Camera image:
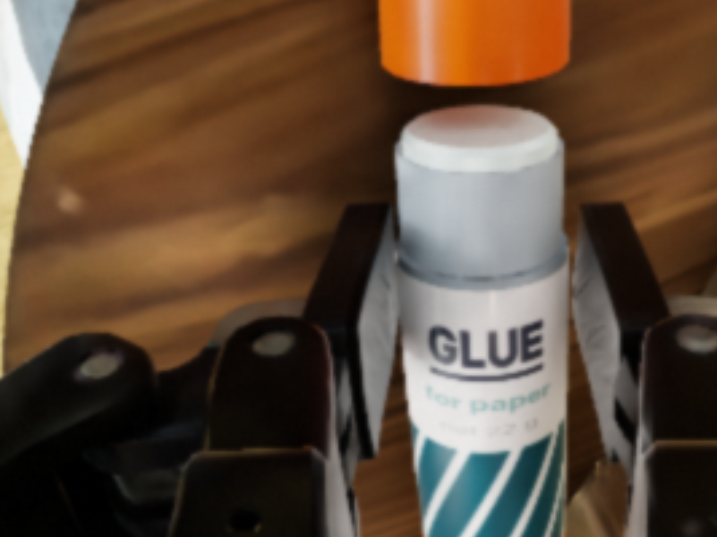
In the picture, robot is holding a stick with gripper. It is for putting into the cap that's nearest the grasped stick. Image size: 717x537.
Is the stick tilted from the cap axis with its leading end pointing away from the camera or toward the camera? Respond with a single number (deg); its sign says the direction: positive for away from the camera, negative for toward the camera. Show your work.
Leading end at (479, 123)
50 mm back along its center line: (488, 406)
If it were straight, that would be at (488, 398)
The difference has a component of 9.0 px toward the camera
At about 3.69 px/mm, that's 9.0 / 3.69 = 2.4 mm
Its back end leans asin(2.4 / 50) = 3° that way, so its leading end points away from the camera
So: +3

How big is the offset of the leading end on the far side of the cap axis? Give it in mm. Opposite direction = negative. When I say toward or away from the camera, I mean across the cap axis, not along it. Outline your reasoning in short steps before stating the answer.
Leading end at (479, 123), cap at (475, 58)
Gap along the axis ≈ 8.7 mm
Pushed straight in, it lands at (477, 65)
Its miss has a component of 6.9 px toward the camera
Scale that way ≈ 1.85 px/mm
Offset = 6.9 / 1.85 = 3.7 mm
So: -3.7

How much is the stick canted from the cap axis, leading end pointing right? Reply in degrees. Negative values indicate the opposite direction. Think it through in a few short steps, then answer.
Leading end at (479, 123)
50 mm back along its center line: (488, 406)
If it were straight, that would be at (488, 398)
The difference has a component of 0.8 px left
At about 5.89 px/mm, that's 0.8 / 5.89 = 0.1 mm
Its back end leans asin(0.1 / 50) = 0° that way
So: 0
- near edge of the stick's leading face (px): (479, 149)
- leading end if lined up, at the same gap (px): (477, 115)
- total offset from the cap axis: 3.7 mm
